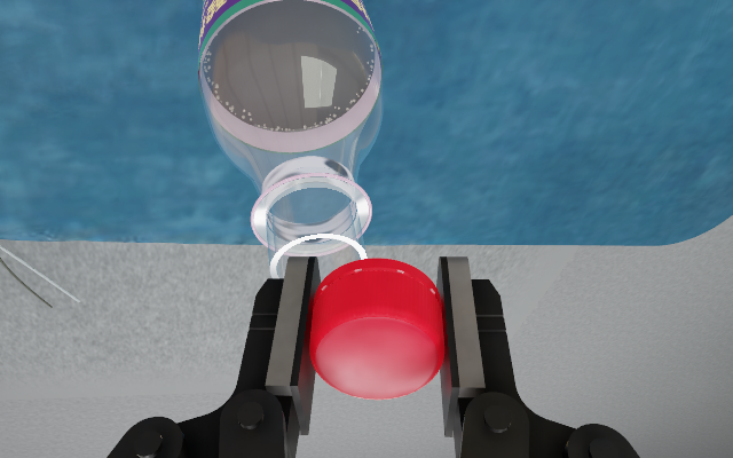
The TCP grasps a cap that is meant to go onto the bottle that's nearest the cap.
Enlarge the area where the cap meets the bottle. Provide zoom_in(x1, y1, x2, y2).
zoom_in(160, 90, 520, 450)
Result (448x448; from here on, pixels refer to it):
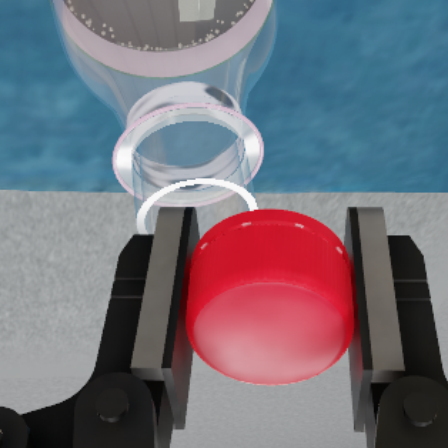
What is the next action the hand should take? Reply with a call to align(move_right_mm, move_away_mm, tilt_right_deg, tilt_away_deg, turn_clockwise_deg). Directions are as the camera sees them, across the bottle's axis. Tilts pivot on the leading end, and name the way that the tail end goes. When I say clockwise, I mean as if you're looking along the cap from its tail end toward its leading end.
align(-12.5, -1.1, 9, 13, 0)
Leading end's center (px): (270, 269)
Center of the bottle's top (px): (197, 218)
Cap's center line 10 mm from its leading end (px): (269, 307)
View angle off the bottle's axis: 52 deg
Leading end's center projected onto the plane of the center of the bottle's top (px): (258, 211)
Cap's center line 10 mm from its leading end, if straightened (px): (279, 314)
